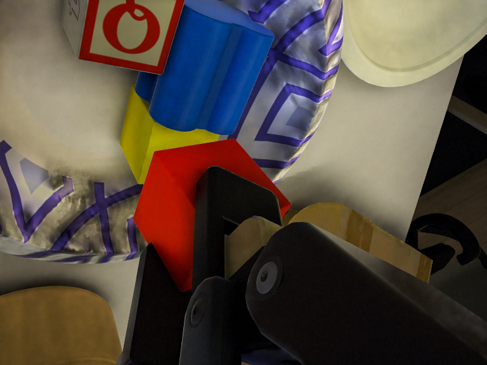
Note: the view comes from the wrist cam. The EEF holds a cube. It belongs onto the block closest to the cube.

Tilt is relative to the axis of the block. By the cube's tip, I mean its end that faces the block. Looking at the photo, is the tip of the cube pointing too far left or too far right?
It's pointing too far left.

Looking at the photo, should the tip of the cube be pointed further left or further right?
It should be pointed further right.

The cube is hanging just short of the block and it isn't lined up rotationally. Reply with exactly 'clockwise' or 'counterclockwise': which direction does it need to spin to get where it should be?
clockwise

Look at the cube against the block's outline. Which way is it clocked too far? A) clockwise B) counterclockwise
B

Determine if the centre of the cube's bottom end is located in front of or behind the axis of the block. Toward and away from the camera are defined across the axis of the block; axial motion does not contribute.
in front

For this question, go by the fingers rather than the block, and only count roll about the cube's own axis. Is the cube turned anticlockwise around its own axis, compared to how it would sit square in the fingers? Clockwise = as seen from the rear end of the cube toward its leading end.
yes

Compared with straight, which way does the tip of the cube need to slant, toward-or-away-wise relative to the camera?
Away from the camera

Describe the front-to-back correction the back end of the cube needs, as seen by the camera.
Leaning toward the camera

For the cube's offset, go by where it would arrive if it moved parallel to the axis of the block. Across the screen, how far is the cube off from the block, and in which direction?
3.4 mm to the left

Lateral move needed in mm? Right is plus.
3.4 mm
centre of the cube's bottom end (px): [183, 178]
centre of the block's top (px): [180, 155]
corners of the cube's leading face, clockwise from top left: [153, 150], [234, 137], [205, 198], [131, 219]
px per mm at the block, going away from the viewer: 1.9
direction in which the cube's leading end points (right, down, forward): [-0.58, -0.70, 0.42]
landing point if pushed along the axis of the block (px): [154, 129]
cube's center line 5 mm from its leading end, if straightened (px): [189, 188]
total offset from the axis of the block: 17.7 mm
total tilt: 14.1 degrees
